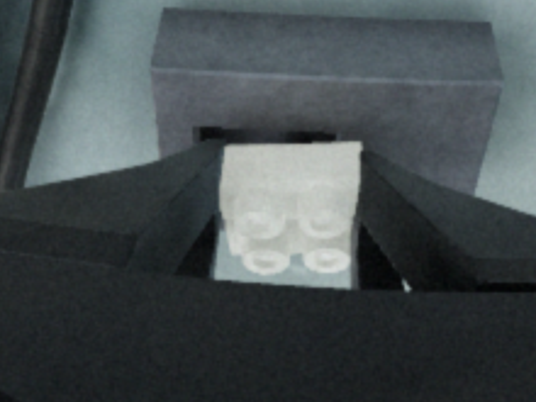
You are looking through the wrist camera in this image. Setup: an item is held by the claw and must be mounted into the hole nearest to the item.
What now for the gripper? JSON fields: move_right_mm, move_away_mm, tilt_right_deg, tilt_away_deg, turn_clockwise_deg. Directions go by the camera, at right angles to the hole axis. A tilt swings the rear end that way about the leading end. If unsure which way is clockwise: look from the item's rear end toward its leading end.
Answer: {"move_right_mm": -5.3, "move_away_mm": 0.3, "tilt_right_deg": 0, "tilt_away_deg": -1, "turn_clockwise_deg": 6}
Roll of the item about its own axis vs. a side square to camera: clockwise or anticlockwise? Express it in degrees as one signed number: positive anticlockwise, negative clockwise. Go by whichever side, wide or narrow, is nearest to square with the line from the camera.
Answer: 5
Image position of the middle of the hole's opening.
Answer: [265, 172]
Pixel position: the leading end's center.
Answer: [295, 177]
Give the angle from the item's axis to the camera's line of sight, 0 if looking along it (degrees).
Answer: 51°
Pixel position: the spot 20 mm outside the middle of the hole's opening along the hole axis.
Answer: [260, 264]
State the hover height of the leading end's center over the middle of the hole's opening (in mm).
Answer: 1 mm
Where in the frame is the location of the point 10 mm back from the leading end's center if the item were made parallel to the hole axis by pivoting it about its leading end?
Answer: [294, 221]
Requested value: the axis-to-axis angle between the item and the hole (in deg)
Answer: 1°
